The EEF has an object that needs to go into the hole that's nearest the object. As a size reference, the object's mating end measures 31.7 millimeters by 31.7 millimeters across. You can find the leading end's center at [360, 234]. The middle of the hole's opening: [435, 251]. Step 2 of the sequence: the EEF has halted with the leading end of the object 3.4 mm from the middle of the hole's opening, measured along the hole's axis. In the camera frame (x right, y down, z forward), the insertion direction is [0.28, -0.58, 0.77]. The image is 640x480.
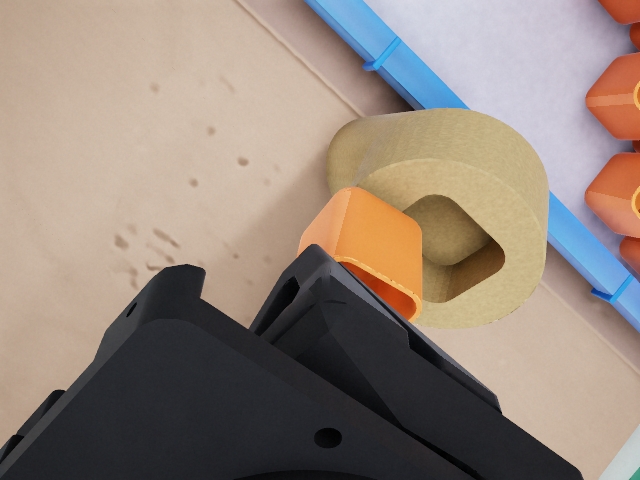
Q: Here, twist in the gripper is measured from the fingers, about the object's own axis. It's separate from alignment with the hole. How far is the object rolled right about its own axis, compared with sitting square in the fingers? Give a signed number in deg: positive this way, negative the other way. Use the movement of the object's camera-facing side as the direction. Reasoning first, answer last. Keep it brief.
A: Across its leading end, its midline runs from [319, 210] to [400, 258]
Square in the fingers, that would run from [323, 206] to [396, 262]
So it's rolled about 8° left
So: -8
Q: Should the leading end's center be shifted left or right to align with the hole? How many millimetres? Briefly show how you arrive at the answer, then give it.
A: Leading end at [360, 234], hole at [435, 251]
Gap along the axis ≈ 3.4 mm
Pushed straight in, it lands at [363, 228]
Its miss has a component of 76.0 px left
Scale that way ≈ 3.15 px/mm
Offset = 76.0 / 3.15 = 24.1 mm
So: right, 24.1 mm
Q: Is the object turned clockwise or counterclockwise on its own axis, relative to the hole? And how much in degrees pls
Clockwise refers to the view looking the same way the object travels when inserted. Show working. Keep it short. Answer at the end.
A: Across its leading end, its midline runs from [319, 210] to [400, 258]
Matched to the hole, that would run from [324, 206] to [395, 262]
So it's rolled about 9° counterclockwise
So: counterclockwise, 9°
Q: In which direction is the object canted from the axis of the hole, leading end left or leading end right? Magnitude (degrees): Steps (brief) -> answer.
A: Leading end at [360, 234]
10 mm back along its center line: [358, 254]
If it were straight, that would be at [353, 253]
The difference has a component of 5.4 px right
At about 3.26 px/mm, that's 5.4 / 3.26 = 1.7 mm
Its rear end leans asin(1.7 / 10) = 10° that way, so its leading end points left
So: left, 10°
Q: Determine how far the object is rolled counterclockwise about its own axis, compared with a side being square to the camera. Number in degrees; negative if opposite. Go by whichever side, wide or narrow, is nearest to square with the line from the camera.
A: -29
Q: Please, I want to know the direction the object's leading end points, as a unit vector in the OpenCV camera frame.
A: [0.12, -0.61, 0.78]
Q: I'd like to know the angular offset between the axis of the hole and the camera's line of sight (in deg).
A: 38°
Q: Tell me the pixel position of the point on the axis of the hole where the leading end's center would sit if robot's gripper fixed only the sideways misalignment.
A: [434, 258]
